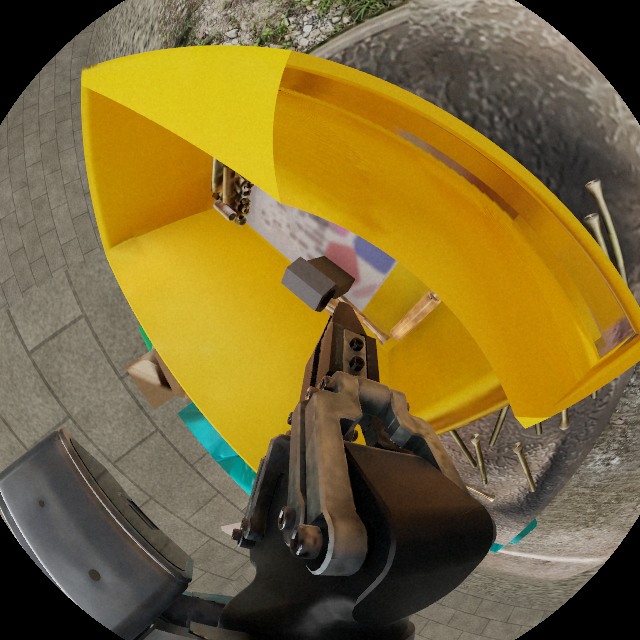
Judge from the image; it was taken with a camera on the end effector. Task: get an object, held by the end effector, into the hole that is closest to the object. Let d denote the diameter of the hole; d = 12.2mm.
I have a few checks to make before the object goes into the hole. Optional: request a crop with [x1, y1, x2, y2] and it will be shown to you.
[280, 240, 380, 340]
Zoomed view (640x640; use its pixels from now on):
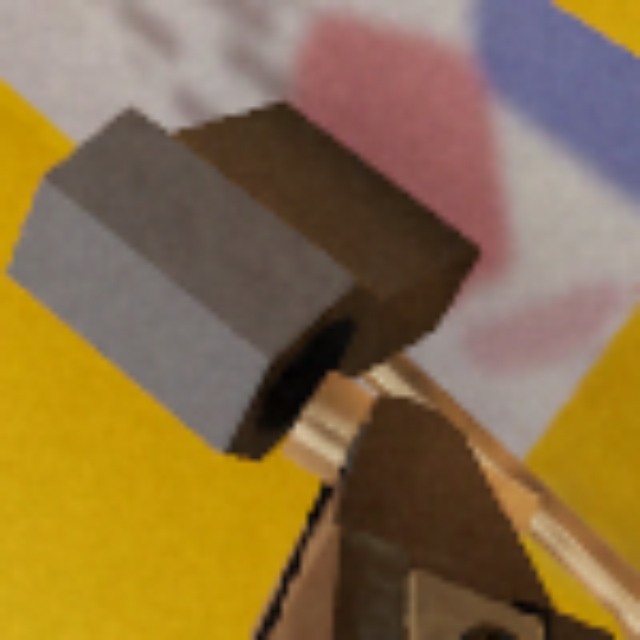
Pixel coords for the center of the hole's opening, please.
[306, 375]
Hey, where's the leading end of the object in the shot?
[306, 411]
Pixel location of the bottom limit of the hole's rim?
[259, 433]
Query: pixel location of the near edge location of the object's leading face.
[305, 408]
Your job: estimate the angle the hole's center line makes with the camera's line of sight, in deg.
74 degrees
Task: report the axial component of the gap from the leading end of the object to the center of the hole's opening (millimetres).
1.0 mm
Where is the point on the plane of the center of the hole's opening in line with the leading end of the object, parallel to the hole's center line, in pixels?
[297, 404]
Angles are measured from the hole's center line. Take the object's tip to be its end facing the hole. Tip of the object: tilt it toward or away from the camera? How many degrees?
Away, 12°
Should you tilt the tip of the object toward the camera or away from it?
away
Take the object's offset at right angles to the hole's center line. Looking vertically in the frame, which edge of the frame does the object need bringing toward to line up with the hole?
The top edge
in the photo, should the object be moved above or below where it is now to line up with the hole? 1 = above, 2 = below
1
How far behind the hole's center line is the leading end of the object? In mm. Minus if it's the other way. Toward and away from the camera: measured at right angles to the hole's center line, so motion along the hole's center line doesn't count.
3.4
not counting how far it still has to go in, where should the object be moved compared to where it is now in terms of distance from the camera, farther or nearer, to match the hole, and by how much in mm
nearer, 3.4 mm
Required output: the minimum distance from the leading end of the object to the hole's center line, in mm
4.1 mm
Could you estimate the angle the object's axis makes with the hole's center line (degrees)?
14 degrees
